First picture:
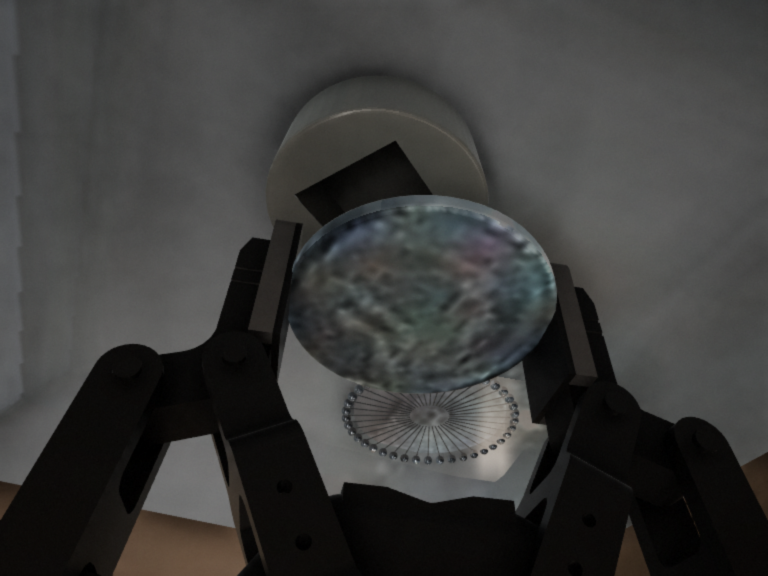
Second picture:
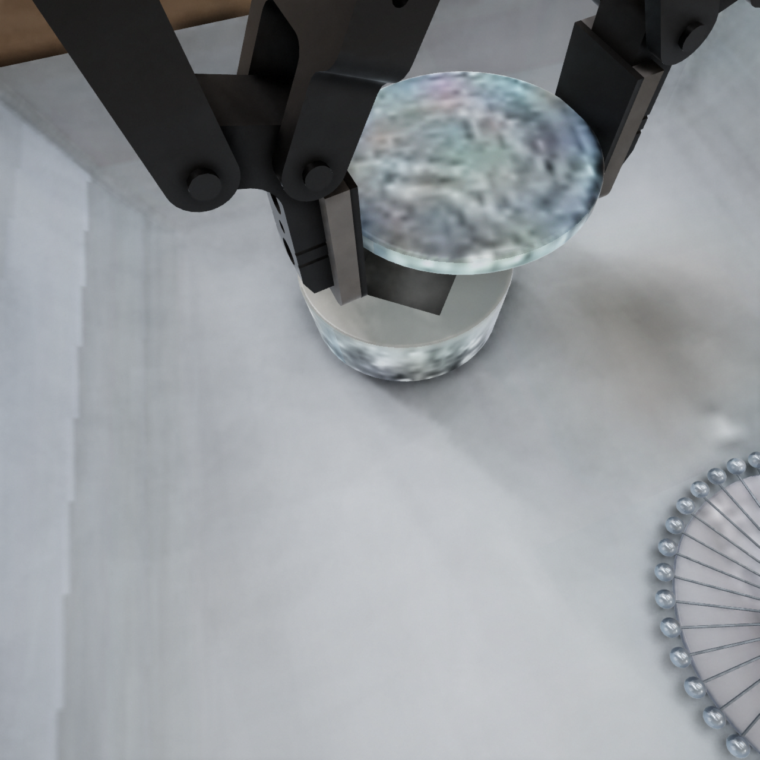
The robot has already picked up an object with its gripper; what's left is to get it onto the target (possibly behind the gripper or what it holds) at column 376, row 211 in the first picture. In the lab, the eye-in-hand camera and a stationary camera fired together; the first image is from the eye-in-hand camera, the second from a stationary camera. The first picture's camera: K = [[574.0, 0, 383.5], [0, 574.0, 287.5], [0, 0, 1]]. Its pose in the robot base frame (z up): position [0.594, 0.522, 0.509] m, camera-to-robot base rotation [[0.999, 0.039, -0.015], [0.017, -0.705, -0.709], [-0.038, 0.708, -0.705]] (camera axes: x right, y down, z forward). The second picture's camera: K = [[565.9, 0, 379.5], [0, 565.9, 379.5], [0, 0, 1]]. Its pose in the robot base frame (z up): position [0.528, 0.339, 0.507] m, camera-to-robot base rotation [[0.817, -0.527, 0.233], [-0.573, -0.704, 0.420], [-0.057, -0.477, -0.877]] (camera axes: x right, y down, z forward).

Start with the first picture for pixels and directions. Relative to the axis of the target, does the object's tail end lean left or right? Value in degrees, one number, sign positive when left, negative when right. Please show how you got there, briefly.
Leading end at [419, 302]
10 mm back along its center line: [420, 332]
If it were straight, that would be at [419, 332]
The difference has a component of 0.6 px right
At about 4.28 px/mm, that's 0.6 / 4.28 = 0.1 mm
Its tail end leans asin(0.1 / 10) = 1° that way, so its leading end points left
=> -1

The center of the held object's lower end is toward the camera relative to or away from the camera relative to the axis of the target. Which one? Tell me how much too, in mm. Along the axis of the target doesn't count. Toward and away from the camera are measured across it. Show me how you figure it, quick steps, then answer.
The first picture: leading end at [419, 302], target at [376, 211]
The second picture: leading end at [458, 171], target at [404, 255]
Let g be the gap along the axis, d the offset away from the first picture's camera, and s the offset to the right in the first picture
s ≈ 11.8 mm
In the first picture it looks 21.2 mm out along the axis: 0.61 g + 0.79 d - 0.05 s = 21.2
In the second picture it looks 19.0 mm out along the axis: 0.65 g - 0.62 d + 0.44 s = 19.0
Solving: g = 27.4 mm, d = 6.4 mm
=> away, 6.4 mm

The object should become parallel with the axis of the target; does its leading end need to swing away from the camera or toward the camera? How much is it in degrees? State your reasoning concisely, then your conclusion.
If it were straight, the object would be seen about 46° from end-on
It's seen about 46° from end-on
Its tail end leans 46 - 46 = 0°
=> 0°

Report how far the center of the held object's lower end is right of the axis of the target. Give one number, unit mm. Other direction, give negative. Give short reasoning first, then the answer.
Leading end at [419, 302], target at [376, 211]
Gap along the axis ≈ 27.2 mm
Pushed straight on, it lands at [418, 231]
Its miss has a component of 42.9 px right
Scale that way ≈ 3.62 px/mm
Offset = 42.9 / 3.62 = 11.9 mm
=> 11.9
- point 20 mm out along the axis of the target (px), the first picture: [372, 261]
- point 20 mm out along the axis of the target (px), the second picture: [402, 201]
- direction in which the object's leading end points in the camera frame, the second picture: [0.06, 0.50, 0.87]
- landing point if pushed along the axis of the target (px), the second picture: [451, 249]
